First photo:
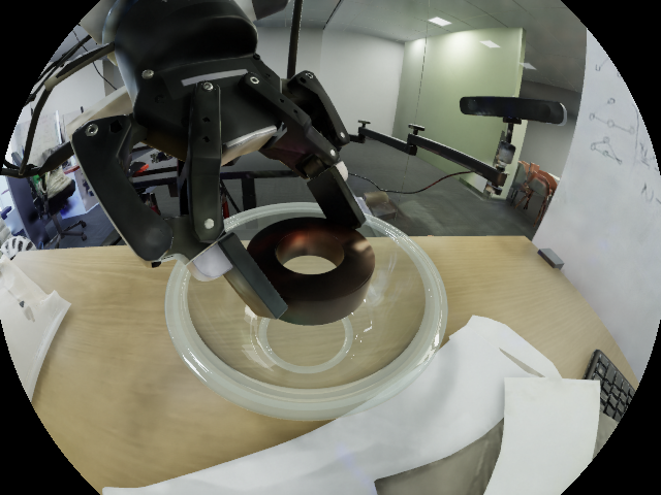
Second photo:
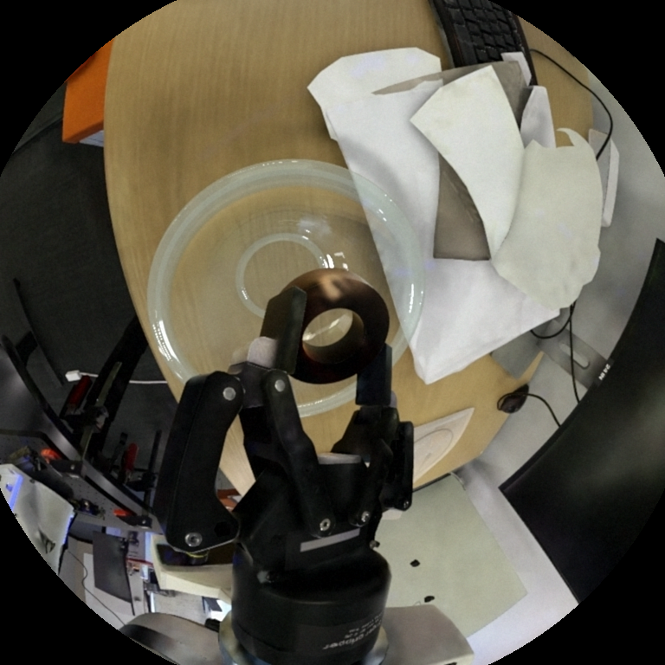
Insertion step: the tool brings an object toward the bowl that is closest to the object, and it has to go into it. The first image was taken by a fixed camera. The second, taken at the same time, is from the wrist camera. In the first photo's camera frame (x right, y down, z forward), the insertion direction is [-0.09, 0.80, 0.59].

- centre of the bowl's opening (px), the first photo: [307, 263]
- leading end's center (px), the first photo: [309, 276]
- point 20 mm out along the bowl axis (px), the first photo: [308, 236]
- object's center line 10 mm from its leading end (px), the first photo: [309, 262]
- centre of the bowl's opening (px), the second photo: [297, 321]
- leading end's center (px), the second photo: [324, 321]
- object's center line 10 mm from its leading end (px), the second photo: [329, 329]
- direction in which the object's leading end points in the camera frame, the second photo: [-0.31, -0.52, 0.80]
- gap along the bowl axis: 4.1 mm
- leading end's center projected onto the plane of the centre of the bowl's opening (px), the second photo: [322, 317]
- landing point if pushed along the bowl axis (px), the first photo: [309, 281]
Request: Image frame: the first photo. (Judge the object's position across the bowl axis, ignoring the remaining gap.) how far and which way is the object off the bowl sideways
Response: 1.6 mm right
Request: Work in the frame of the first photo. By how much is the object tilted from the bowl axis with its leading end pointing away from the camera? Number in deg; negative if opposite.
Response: 1
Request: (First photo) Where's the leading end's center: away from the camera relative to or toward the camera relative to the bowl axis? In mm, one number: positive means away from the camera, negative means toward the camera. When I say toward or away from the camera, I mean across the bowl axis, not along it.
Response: -15.2
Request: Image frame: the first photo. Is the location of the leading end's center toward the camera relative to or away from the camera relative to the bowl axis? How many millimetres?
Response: 15.2 mm toward
